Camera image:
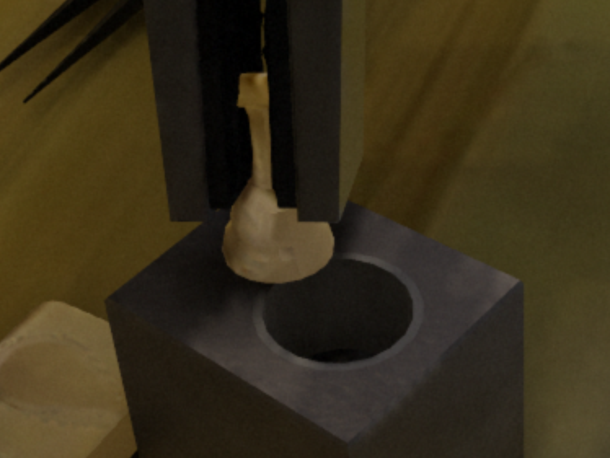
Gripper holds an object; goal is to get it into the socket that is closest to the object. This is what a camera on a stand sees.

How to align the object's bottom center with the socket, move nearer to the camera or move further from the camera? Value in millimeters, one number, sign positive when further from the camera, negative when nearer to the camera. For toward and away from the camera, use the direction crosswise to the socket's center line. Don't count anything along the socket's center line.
-9.3

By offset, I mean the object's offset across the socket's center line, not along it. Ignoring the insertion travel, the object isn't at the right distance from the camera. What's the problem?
It's too far from the camera.

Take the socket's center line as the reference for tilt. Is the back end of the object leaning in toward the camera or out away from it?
away

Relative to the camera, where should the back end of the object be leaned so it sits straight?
Toward the camera
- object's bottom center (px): (278, 249)
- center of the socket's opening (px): (336, 309)
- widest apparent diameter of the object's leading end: 111 px
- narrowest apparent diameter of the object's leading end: 65 px
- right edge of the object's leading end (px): (334, 244)
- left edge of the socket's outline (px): (261, 315)
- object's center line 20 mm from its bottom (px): (260, 94)
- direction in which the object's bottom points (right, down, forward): [0.18, 0.85, 0.49]
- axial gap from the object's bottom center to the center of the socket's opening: 0.8 mm
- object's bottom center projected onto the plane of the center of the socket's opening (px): (279, 254)
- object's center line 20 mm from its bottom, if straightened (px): (259, 104)
